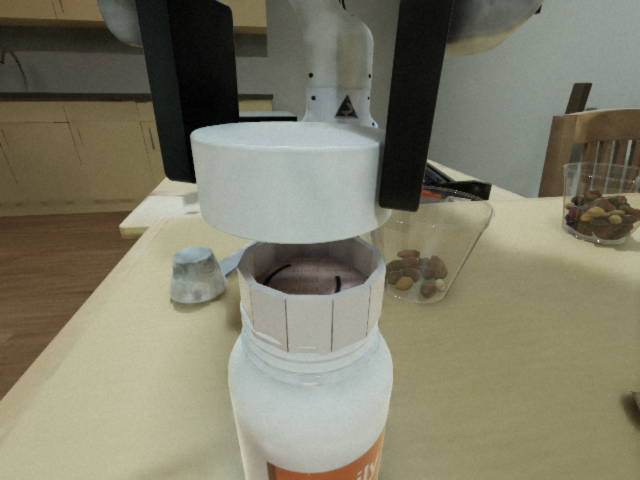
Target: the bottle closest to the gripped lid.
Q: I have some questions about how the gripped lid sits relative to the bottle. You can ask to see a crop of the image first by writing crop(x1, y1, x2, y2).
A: crop(170, 90, 470, 390)
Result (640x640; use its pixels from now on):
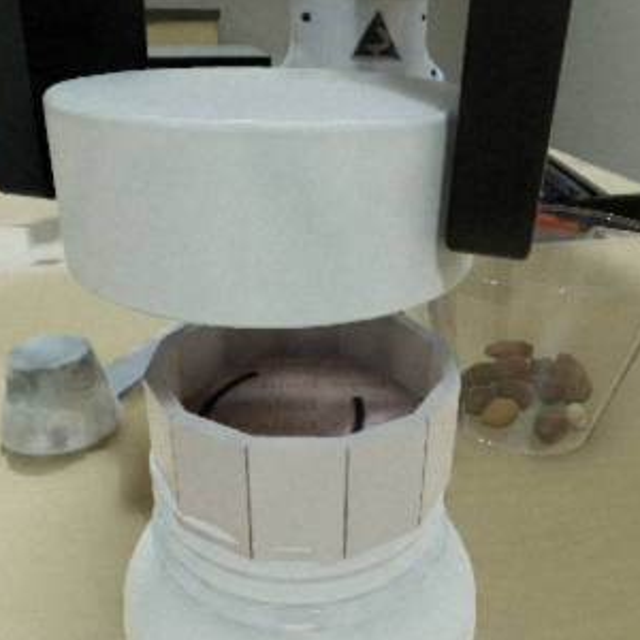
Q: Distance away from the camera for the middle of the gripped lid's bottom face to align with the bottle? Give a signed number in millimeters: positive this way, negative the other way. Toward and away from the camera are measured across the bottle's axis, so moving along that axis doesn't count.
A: 0
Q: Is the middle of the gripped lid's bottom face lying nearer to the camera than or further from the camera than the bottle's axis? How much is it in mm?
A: 0 mm
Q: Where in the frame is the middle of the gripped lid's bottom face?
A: (273, 242)
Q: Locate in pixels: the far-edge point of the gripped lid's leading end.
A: (275, 192)
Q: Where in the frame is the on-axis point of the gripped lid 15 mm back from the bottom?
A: (271, 104)
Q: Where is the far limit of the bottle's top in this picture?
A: (300, 296)
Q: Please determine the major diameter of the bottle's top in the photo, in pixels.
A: 318 px
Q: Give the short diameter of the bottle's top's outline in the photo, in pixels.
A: 152 px
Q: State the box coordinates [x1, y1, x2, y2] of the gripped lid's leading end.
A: [65, 192, 471, 330]
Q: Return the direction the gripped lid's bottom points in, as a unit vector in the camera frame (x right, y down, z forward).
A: [-0.02, 0.90, 0.43]
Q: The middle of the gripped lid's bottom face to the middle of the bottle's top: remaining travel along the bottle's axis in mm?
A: 15 mm
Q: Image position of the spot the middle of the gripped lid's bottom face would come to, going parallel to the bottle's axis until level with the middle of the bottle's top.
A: (276, 358)
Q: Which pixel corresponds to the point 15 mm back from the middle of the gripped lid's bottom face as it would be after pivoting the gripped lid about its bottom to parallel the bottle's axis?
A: (269, 104)
